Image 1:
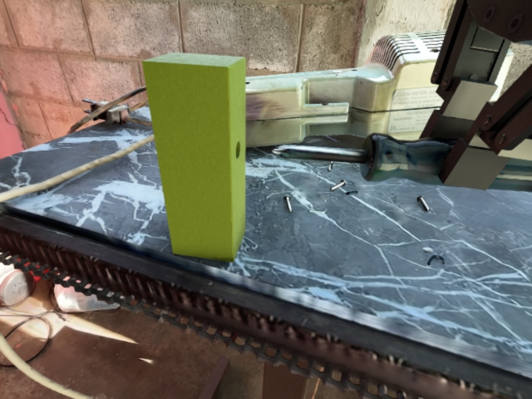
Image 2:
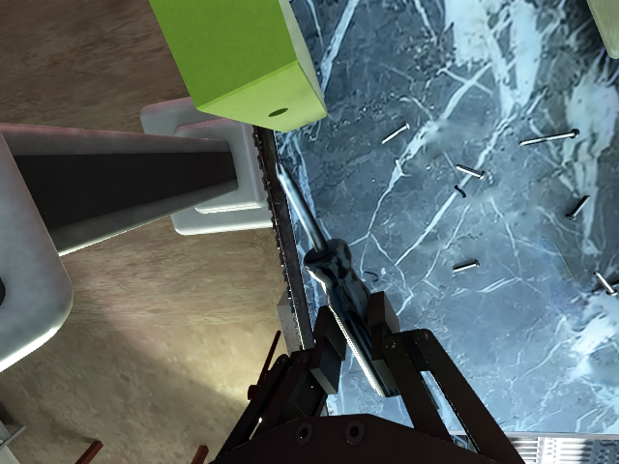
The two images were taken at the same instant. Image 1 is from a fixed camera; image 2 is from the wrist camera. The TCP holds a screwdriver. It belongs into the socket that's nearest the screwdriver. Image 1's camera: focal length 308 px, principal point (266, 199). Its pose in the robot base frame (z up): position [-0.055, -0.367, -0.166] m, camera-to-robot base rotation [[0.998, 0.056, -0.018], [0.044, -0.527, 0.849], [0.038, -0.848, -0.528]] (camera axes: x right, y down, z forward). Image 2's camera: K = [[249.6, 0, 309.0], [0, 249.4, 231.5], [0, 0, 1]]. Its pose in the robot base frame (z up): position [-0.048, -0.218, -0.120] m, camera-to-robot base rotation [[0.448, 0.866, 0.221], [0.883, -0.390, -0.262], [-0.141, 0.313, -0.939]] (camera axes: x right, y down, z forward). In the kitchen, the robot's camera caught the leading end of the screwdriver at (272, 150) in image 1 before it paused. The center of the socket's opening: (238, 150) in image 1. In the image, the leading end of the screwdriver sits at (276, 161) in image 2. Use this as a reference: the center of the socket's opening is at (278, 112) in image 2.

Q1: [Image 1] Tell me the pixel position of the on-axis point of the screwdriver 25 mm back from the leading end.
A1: (330, 154)
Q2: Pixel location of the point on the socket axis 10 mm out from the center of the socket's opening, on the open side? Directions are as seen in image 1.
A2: (259, 152)
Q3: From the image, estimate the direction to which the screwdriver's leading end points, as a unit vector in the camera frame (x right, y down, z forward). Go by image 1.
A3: [-1.00, -0.07, 0.00]
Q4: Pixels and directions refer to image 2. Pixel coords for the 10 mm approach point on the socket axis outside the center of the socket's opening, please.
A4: (287, 138)
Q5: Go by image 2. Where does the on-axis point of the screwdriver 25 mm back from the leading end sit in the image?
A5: (306, 217)
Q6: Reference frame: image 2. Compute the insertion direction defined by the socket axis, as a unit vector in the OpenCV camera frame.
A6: [-0.33, -0.91, -0.25]
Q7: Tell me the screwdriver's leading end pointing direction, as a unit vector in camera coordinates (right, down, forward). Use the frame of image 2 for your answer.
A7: [-0.45, -0.86, -0.24]
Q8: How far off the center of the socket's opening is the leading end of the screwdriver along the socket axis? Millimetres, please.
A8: 16.6 mm
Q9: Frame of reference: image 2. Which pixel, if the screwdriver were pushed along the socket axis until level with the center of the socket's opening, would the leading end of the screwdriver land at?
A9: (260, 117)
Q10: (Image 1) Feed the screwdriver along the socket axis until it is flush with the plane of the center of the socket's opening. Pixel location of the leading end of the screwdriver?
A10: (234, 146)
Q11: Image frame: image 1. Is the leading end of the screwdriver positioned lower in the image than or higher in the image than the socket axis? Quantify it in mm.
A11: 1.4 mm higher
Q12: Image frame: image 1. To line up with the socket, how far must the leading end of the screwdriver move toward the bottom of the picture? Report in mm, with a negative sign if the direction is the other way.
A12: 1.4
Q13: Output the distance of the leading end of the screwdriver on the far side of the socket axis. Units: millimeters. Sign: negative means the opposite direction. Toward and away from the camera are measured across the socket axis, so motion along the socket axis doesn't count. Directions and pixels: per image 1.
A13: -7.3
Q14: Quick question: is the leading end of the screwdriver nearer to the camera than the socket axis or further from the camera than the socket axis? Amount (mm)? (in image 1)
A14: 7.3 mm nearer
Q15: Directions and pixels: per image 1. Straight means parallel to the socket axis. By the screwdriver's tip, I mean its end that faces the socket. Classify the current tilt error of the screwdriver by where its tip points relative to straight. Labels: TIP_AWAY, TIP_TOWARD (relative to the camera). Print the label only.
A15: TIP_TOWARD
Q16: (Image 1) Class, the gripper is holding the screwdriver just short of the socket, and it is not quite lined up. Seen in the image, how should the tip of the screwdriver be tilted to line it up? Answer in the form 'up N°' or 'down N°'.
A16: up 1.9°
